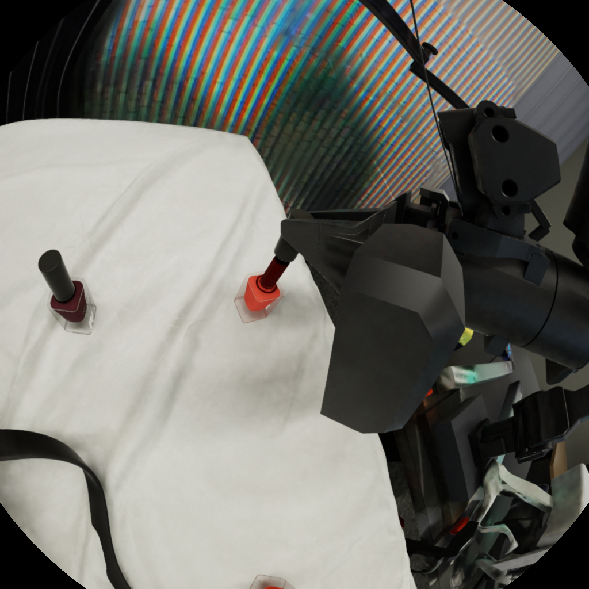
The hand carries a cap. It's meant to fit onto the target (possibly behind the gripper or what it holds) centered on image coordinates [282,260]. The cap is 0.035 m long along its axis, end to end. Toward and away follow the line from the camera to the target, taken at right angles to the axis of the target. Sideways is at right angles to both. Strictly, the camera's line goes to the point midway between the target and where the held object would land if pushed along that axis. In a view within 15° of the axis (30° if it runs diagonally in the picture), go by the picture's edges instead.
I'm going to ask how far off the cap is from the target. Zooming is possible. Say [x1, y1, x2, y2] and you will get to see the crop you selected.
[240, 200, 340, 300]
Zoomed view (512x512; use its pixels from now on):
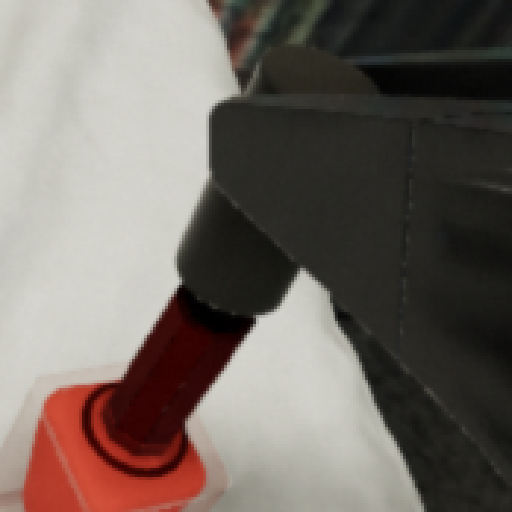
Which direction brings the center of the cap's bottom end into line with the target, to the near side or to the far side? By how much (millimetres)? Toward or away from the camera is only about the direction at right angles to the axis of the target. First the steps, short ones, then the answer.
Lower end at x=230, y=274, target at x=216, y=307
Gap along the axis ≈ 3.6 mm
Pushed straight on, it lands at x=220, y=290
Its miss has a component of 16.3 px to the far side
Scale that way ≈ 4.78 px/mm
Offset = 16.3 / 4.78 = 3.4 mm
=> Near side, 3.4 mm
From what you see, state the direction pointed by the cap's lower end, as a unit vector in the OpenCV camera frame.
[-0.36, 0.60, 0.71]
